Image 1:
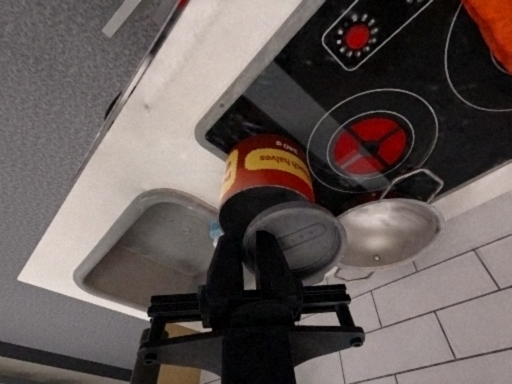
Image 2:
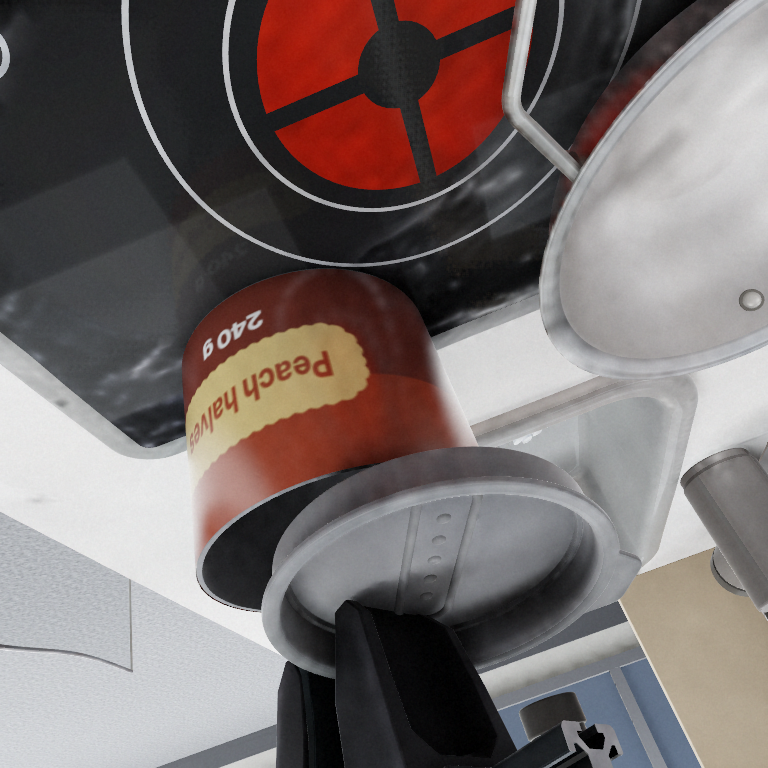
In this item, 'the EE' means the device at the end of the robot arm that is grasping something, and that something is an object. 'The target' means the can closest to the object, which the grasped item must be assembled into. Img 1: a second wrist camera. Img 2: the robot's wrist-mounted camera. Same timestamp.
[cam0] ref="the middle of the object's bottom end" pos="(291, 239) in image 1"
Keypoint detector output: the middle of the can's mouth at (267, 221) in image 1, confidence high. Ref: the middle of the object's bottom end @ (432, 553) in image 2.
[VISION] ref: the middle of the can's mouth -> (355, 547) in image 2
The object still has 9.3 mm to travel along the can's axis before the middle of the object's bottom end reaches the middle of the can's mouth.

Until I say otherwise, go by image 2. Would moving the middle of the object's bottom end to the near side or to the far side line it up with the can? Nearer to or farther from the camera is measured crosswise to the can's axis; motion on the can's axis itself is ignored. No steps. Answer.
far side
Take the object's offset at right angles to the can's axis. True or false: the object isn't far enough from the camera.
True
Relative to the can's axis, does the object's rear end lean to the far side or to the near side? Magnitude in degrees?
near side, 10 degrees
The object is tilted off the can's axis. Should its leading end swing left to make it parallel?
yes
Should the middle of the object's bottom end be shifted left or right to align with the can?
left
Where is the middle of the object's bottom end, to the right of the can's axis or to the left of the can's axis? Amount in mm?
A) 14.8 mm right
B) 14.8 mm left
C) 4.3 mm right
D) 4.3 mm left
A
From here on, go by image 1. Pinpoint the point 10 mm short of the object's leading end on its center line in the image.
(294, 250)
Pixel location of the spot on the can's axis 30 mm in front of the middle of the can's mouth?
(267, 261)
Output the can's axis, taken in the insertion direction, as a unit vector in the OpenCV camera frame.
[0.02, -0.70, 0.72]
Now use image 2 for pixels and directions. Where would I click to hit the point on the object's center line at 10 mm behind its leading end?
(444, 599)
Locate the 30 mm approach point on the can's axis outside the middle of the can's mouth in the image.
(392, 696)
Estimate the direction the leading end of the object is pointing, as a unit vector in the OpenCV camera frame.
[-0.16, -0.65, 0.74]
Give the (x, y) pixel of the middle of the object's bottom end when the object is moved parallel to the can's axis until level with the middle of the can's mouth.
(418, 511)
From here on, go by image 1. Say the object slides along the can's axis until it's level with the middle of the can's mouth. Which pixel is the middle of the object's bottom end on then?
(290, 227)
